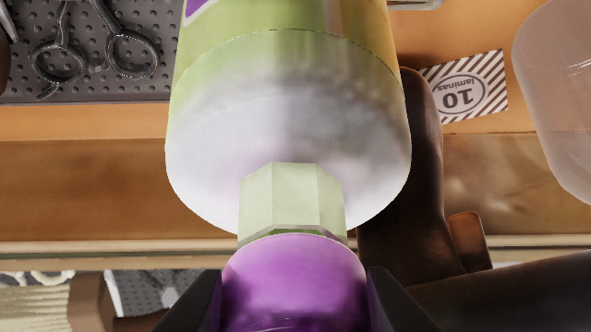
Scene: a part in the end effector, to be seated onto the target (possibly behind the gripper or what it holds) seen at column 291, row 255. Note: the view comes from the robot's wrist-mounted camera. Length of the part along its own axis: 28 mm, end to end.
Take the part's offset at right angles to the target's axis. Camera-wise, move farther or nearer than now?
Nearer
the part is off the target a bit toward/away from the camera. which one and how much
away, 2 mm
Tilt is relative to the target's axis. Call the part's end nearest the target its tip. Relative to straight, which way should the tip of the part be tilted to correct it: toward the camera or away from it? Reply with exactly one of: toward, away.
toward
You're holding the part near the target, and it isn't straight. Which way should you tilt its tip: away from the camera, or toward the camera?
toward
